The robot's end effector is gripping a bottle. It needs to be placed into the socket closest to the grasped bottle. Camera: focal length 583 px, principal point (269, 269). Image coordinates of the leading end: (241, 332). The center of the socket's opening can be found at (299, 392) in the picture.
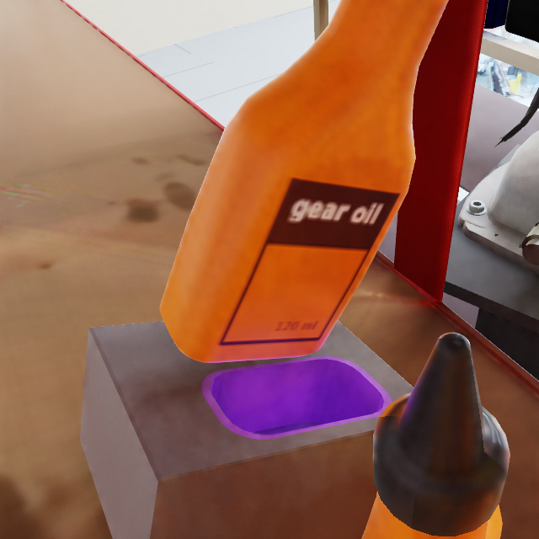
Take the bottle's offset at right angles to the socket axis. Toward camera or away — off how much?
7 mm away from the camera.
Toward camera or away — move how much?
7 mm toward the camera.
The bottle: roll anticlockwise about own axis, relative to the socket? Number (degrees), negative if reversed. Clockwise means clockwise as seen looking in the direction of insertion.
2
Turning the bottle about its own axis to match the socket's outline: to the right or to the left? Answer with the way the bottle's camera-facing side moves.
Left
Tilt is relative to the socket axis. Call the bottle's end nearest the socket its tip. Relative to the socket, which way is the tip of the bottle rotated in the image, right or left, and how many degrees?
Left, 12 degrees
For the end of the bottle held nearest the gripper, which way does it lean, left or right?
right
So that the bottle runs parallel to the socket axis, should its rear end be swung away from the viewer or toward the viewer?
Away
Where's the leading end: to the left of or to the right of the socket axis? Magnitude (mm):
23 mm left
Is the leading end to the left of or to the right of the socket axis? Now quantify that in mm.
23 mm left
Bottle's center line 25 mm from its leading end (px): (268, 273)
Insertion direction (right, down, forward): [-0.19, 0.90, 0.39]
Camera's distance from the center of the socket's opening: 19.7 cm
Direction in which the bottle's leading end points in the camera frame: [-0.36, 0.79, 0.50]
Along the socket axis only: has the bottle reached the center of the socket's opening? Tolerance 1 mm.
No
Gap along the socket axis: 13 mm
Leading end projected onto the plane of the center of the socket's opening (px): (234, 365)
